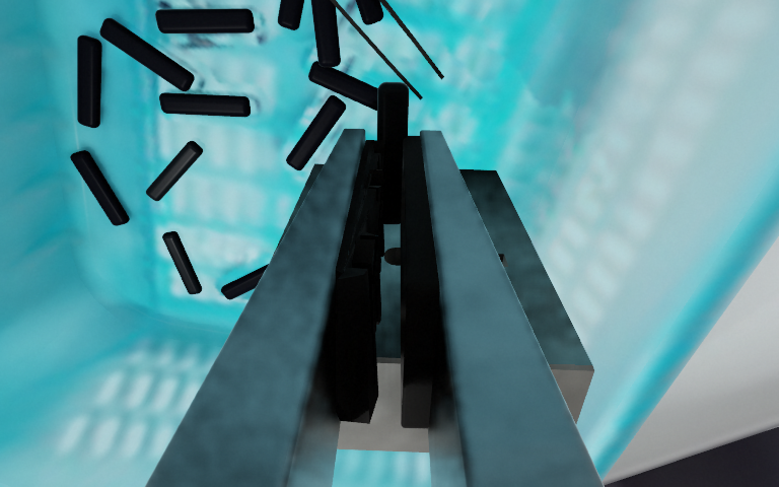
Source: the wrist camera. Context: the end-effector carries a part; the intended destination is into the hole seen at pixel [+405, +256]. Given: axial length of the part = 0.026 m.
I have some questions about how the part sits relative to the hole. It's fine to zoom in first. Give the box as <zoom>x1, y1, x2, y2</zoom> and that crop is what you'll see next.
<zoom>140, 40, 510, 410</zoom>
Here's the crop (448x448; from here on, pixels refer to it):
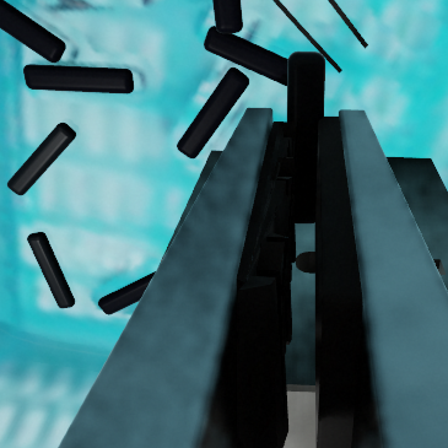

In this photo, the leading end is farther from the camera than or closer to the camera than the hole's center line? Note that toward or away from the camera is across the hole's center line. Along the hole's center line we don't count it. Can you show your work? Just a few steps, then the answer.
Leading end at (303, 221), hole at (320, 262)
Gap along the axis ≈ 11.9 mm
Pushed straight in, it lands at (301, 283)
Its miss has a component of 22.0 px closer to the camera
Scale that way ≈ 3.06 px/mm
Offset = 22.0 / 3.06 = 7.2 mm
Final answer: Closer

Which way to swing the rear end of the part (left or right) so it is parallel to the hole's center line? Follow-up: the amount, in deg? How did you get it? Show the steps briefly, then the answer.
Leading end at (303, 221)
20 mm back along its center line: (305, 96)
If it were straight, that would be at (307, 96)
The difference has a component of 2.0 px left
At about 7.04 px/mm, that's 2.0 / 7.04 = 0.3 mm
Its rear end leans asin(0.3 / 20) = 1° that way, so its leading end points right
Final answer: Right, 1 degree

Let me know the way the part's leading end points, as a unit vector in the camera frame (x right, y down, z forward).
[-0.02, 0.86, 0.50]
